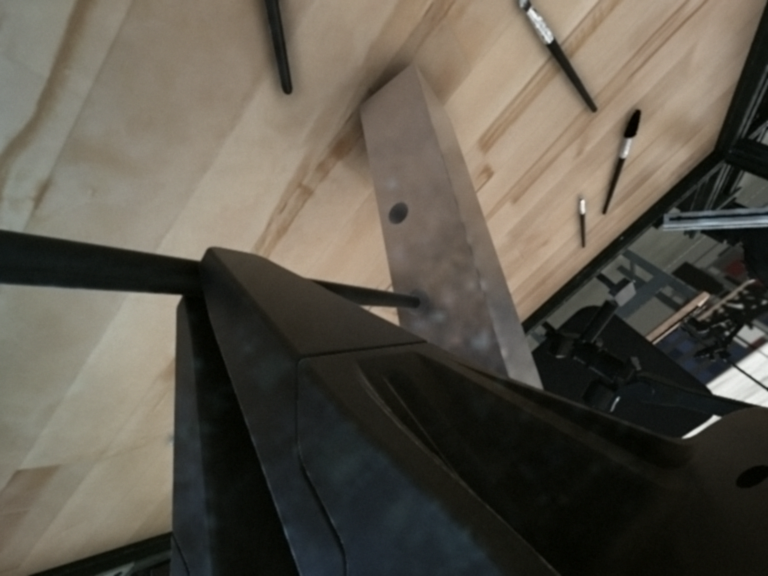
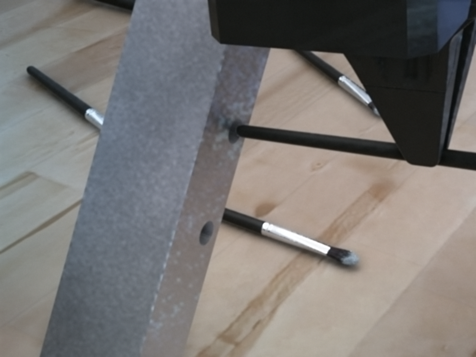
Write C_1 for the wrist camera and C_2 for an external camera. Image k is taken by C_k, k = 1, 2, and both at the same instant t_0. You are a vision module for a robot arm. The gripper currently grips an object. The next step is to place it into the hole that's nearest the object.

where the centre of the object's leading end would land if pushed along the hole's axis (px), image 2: (235,129)
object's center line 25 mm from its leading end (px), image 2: (297,138)
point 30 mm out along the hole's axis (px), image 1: (367,280)
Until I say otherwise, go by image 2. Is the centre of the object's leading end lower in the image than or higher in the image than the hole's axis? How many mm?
1 mm higher
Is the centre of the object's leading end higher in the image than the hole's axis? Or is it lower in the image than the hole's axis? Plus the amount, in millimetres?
1 mm higher
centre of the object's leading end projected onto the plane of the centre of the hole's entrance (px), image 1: (418,302)
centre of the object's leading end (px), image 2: (236,130)
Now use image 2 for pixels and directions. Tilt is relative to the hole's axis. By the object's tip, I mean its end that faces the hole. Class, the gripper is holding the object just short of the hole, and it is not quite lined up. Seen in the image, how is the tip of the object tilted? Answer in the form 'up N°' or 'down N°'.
down 10°
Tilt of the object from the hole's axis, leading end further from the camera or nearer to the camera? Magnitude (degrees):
0°
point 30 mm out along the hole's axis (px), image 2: (304,153)
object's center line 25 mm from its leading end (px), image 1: (378,298)
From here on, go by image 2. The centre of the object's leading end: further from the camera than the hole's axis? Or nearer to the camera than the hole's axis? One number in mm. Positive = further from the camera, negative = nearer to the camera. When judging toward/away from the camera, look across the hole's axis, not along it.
0
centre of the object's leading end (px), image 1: (417,302)
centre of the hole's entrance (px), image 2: (235,131)
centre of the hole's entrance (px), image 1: (417,301)
